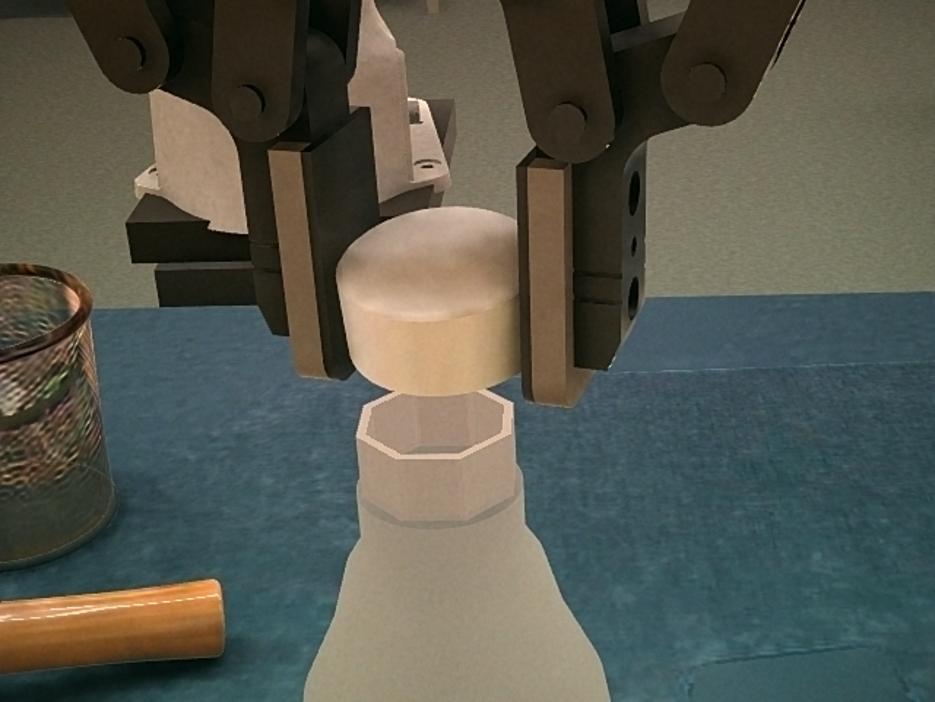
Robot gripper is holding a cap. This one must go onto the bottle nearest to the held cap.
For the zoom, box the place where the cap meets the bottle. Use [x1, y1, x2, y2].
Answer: [280, 130, 640, 490]
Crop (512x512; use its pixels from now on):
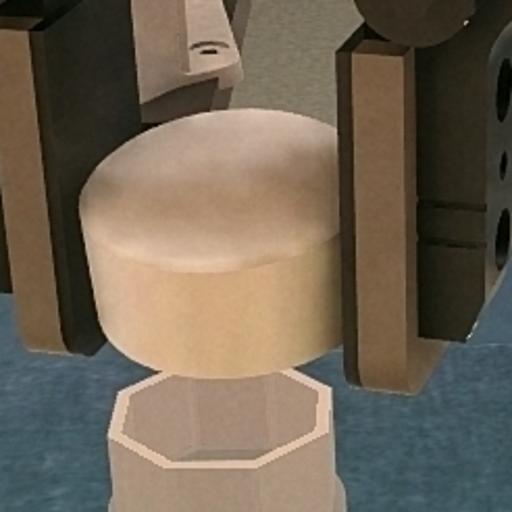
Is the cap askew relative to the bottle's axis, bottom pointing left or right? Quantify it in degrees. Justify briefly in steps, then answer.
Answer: Bottom at (240, 291)
10 mm back along its center line: (229, 212)
If it were straight, that would be at (234, 205)
The difference has a component of 5.6 px left
At about 9.66 px/mm, that's 5.6 / 9.66 = 0.6 mm
Its upper end leans asin(0.6 / 10) = 3° that way, so its bottom points right
Final answer: 3° right
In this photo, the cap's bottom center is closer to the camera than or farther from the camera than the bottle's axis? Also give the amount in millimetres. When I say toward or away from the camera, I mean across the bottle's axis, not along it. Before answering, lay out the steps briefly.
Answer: Bottom at (240, 291), bottle at (221, 411)
Gap along the axis ≈ 12.6 mm
Pushed straight on, it lands at (247, 395)
Its miss has a component of 14.6 px farther from the camera
Scale that way ≈ 4.52 px/mm
Offset = 14.6 / 4.52 = 3.2 mm
Final answer: 3.2 mm farther
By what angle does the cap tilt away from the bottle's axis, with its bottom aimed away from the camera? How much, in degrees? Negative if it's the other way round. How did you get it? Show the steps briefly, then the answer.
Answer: If it were straight, the cap would be seen about 64° from end-on
It's seen about 55° from end-on
Its upper end leans 64 - 55 = 9° closer to the camera, so its bottom points farther from the camera
Final answer: 9
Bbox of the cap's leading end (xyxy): [97, 211, 382, 379]
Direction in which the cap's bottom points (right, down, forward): [0.11, 0.81, 0.58]
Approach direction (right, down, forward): [0.06, 0.89, 0.45]
